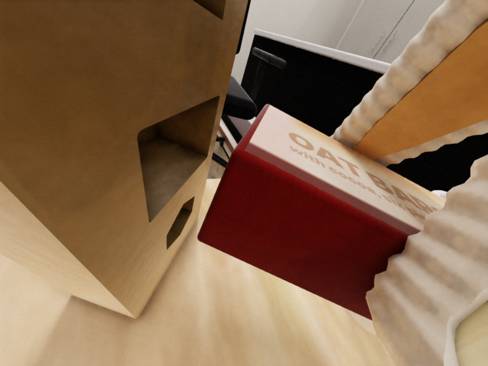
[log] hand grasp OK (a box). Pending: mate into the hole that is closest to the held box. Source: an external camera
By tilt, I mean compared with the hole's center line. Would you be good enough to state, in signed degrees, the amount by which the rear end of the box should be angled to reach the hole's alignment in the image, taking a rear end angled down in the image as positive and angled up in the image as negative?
-4°
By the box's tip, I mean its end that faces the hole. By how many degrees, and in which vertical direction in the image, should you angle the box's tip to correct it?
4° down
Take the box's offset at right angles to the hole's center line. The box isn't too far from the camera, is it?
No, it isn't.
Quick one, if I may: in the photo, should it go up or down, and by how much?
Down, 4 mm
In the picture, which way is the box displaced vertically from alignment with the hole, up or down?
Up
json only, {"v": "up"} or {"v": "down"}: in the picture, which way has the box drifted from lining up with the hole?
{"v": "up"}
